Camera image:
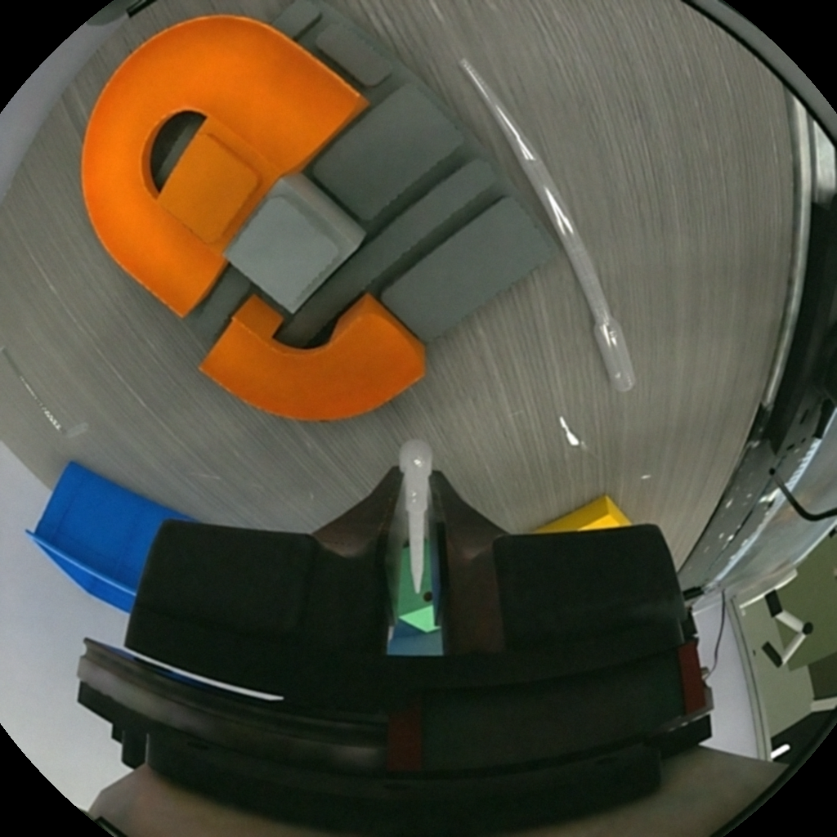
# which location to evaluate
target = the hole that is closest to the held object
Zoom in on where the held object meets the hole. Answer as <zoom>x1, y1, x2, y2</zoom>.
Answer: <zoom>370, 540, 470, 640</zoom>
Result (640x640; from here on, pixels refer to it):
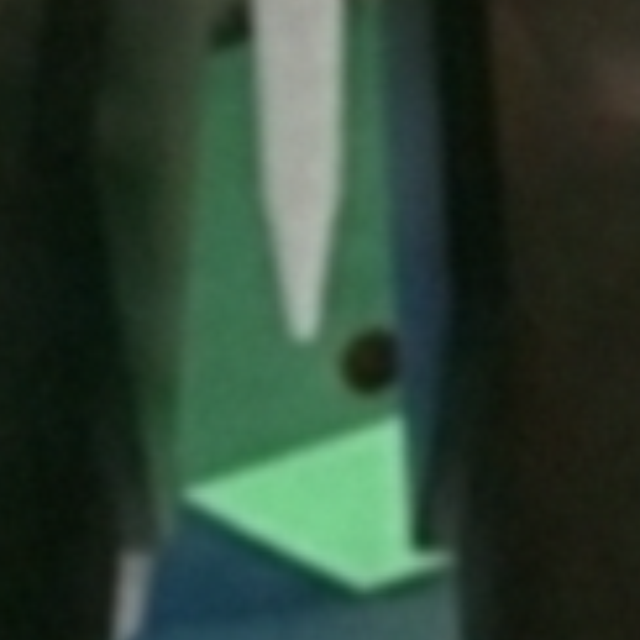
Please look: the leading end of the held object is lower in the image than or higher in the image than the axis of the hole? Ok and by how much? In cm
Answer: 0.43 cm higher
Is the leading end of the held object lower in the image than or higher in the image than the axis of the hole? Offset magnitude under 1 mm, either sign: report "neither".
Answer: Higher
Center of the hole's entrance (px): (373, 361)
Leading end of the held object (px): (302, 328)
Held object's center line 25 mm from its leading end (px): (301, 250)
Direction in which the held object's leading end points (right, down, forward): [0.00, 0.73, 0.68]
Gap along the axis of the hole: 0.24 cm
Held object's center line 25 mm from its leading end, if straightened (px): (201, 254)
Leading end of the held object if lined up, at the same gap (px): (364, 355)
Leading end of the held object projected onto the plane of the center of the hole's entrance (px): (311, 335)
